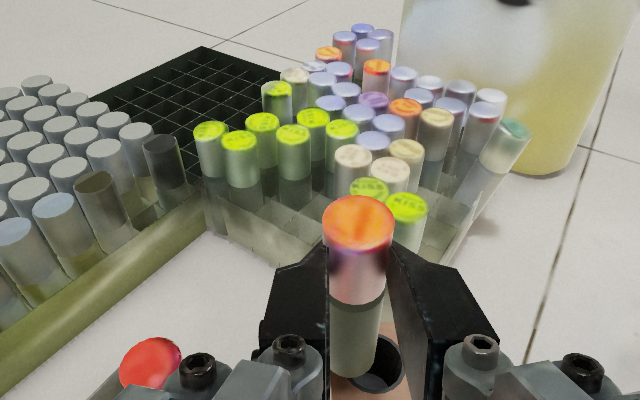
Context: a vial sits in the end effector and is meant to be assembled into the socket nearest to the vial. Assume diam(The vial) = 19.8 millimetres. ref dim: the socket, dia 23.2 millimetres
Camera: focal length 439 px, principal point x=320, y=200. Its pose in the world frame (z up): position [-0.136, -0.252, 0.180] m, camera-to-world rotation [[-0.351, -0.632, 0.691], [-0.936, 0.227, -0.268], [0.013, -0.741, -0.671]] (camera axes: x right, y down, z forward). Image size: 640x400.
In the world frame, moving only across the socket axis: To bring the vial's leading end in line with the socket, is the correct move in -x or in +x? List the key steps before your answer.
Move right ≈ 10.0 mm, along [-0.54, -0.84, 0.00]
Move away from the camera ≈ 4.3 mm, along [0.84, -0.54, 0.00]
x: 10.0 × -0.54 + 4.3 × 0.84 = -1.8 mm
Answer: -x
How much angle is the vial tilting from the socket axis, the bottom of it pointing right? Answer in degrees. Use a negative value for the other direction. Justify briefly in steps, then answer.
Bottom at x=349, y=355
50 mm back along its center line: x=354, y=279
If it were straight, that would be at x=358, y=275
The difference has a component of 2.9 px left
At about 3.2 px/mm, that's 2.9 / 3.2 = 0.9 mm
Its top leans asin(0.9 / 50) = 1° that way, so its bottom points right
Answer: 1
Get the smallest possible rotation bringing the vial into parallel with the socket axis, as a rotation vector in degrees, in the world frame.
[2, 1, 0]
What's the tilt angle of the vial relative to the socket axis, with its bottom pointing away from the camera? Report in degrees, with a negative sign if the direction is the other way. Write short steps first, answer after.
If it were straight, the vial would be seen about 29° from end-on
It's seen about 27° from end-on
Its top leans 29 - 27 = 2° toward the camera, so its bottom points away from the camera
Answer: 2
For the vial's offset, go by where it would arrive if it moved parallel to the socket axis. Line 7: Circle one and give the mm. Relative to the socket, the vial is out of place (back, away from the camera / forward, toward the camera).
Forward, toward the camera, 4.3 mm
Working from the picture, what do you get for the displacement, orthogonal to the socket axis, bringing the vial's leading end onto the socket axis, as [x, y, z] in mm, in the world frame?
[-1.7, -10.7, 0.0]
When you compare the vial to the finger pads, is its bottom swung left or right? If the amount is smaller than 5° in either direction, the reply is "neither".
neither
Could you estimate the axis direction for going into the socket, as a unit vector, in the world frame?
[0.00, 0.00, -1.00]
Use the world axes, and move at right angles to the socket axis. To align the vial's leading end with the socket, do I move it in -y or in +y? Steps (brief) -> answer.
Move right ≈ 10.0 mm, along [-0.54, -0.84, 0.00]
Move away from the camera ≈ 4.3 mm, along [0.84, -0.54, 0.00]
y: 10.0 × -0.84 + 4.3 × -0.54 = -10.7 mm
Answer: -y
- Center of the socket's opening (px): x=373, y=361
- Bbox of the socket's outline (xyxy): [344, 336, 401, 389]
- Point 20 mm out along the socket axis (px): x=378, y=335
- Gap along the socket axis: 9.2 mm
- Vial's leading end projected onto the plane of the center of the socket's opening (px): x=347, y=366
